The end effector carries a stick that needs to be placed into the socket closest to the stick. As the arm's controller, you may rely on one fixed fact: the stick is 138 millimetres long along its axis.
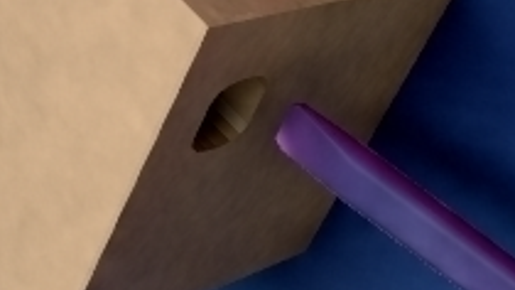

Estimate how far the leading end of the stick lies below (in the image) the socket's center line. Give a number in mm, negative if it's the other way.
-4.1
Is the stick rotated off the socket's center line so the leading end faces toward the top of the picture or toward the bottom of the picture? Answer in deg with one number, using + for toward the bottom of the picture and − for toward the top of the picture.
+7
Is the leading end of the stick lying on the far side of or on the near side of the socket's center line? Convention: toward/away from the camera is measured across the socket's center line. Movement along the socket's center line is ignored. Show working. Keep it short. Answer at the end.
Leading end at [285, 120], socket at [230, 114]
Gap along the axis ≈ 4.7 mm
Pushed straight in, it lands at [259, 95]
Its miss has a component of 6.0 px to the far side
Scale that way ≈ 3.61 px/mm
Offset = 6.0 / 3.61 = 1.7 mm
Answer: far side
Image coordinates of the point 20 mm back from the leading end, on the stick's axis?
[410, 215]
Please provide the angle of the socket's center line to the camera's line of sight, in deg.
65 degrees
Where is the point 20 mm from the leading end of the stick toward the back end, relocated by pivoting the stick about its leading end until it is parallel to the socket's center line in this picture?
[395, 229]
